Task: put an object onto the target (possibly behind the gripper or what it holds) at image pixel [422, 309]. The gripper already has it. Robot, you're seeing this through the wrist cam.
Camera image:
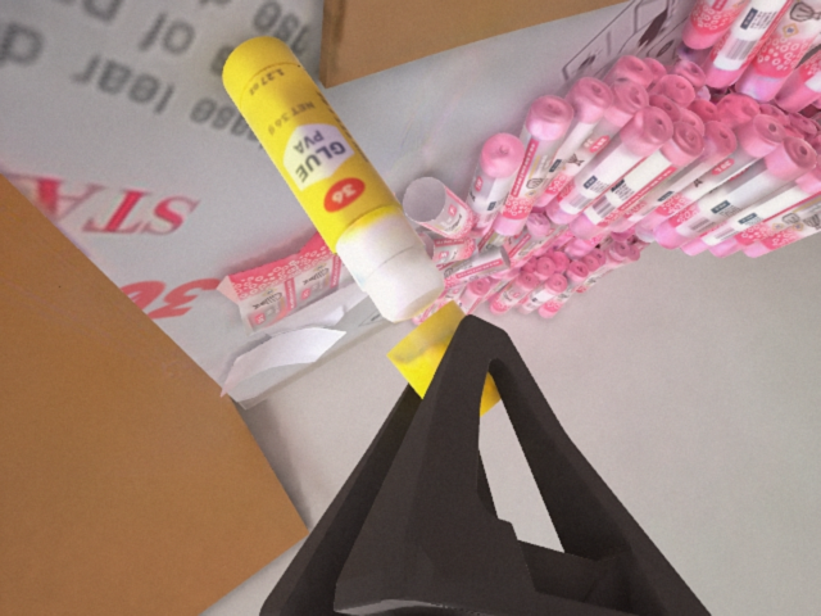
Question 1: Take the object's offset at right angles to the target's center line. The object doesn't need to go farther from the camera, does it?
No, it doesn't.

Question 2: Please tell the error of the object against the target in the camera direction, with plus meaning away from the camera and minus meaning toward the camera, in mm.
+6 mm

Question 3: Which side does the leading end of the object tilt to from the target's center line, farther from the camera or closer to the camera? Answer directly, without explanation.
Closer

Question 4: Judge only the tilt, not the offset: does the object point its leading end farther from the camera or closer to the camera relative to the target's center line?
Closer

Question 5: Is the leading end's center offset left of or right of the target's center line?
Left

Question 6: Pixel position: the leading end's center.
[420, 327]

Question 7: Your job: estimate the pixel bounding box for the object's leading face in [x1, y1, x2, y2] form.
[386, 299, 453, 355]

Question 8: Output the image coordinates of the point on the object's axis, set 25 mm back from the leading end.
[474, 393]

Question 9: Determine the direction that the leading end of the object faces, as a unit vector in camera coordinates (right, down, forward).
[-0.64, -0.76, 0.10]

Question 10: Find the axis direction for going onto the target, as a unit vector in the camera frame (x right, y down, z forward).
[-0.55, -0.81, 0.19]

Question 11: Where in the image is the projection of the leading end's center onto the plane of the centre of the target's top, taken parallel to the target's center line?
[413, 318]
